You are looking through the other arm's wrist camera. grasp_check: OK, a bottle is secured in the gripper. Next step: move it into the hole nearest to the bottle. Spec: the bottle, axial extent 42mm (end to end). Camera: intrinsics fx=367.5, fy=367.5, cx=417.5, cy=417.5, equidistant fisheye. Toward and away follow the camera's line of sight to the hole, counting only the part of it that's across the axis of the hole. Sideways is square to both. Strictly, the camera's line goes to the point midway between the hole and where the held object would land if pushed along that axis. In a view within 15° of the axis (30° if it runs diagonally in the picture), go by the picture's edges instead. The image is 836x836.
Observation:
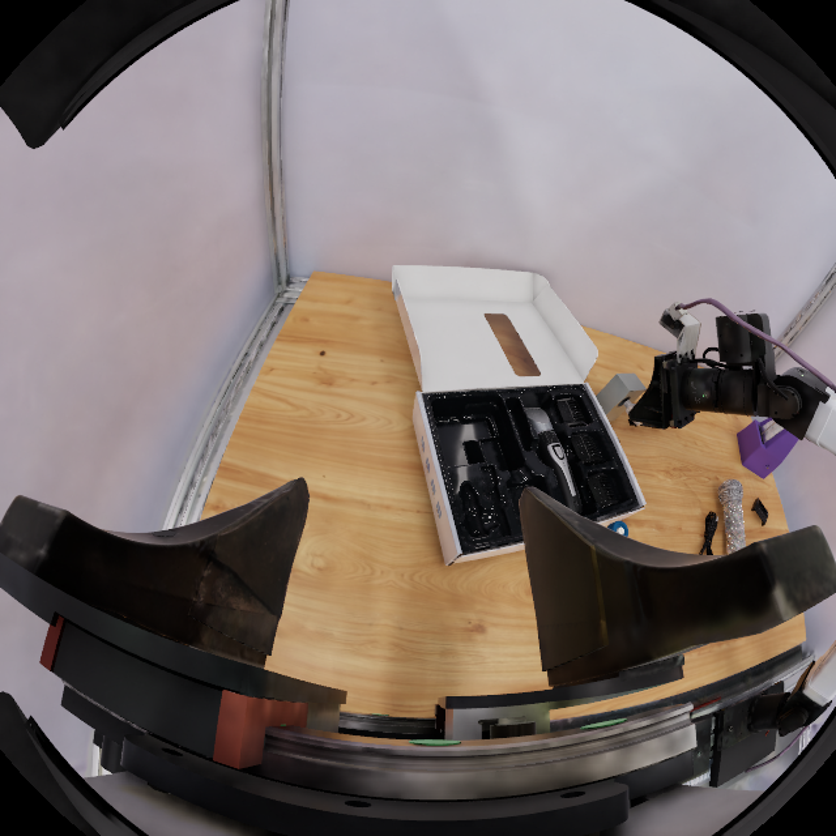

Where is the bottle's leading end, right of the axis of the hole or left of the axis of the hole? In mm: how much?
2.7 mm right
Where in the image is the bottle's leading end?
(626, 402)
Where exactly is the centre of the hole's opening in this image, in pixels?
(623, 401)
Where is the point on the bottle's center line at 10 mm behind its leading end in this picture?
(629, 406)
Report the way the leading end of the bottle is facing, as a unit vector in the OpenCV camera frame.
[-0.41, -0.76, 0.50]
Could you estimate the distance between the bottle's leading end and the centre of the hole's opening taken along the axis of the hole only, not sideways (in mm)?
2.6
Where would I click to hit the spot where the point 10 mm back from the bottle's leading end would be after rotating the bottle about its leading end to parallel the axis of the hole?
(629, 407)
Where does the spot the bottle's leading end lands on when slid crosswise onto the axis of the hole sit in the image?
(624, 403)
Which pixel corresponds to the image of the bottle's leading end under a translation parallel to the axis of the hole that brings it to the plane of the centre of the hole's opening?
(625, 400)
